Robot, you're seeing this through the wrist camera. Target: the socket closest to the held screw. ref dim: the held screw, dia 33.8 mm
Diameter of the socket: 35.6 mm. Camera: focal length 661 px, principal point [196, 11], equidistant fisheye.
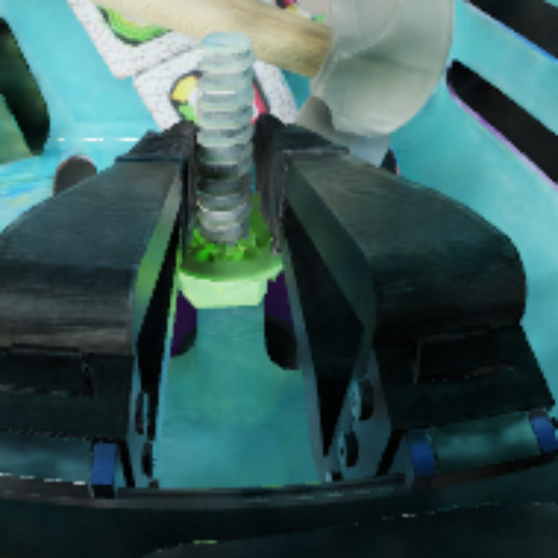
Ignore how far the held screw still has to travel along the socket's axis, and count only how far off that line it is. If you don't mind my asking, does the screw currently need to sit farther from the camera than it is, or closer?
farther

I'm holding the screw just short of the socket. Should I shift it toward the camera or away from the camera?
I should shift it away from the camera.

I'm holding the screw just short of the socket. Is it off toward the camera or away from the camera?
It's off toward the camera.

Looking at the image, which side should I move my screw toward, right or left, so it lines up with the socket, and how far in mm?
Right, 6.1 mm

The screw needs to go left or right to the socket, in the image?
Right

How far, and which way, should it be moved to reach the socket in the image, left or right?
6.1 mm right

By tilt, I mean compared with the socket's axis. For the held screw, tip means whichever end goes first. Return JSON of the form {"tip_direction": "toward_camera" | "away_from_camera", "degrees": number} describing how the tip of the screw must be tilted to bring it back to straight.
{"tip_direction": "away_from_camera", "degrees": 2}

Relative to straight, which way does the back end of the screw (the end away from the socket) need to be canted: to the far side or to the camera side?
Camera side

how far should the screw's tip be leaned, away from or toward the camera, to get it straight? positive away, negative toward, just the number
+2°
